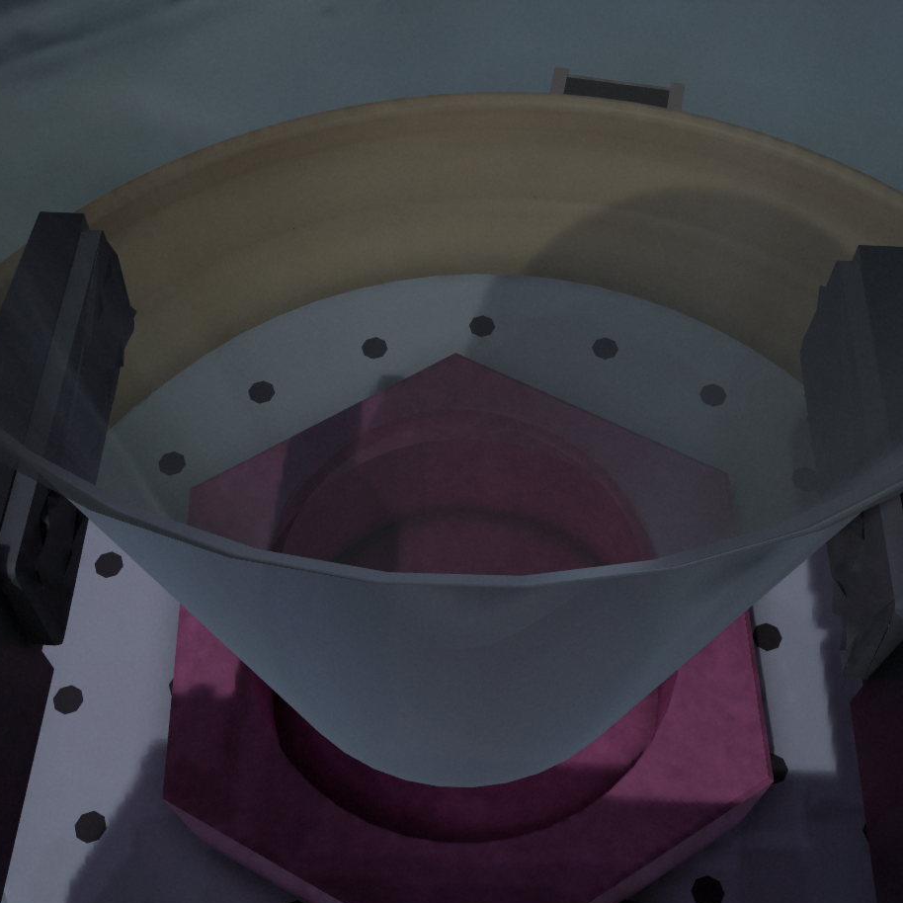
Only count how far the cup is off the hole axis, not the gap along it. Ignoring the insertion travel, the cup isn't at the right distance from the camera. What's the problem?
It's too far from the camera.
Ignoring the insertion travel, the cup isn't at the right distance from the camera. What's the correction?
Bring it closer to the camera.
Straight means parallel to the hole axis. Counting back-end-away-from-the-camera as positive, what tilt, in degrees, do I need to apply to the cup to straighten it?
4.2 degrees
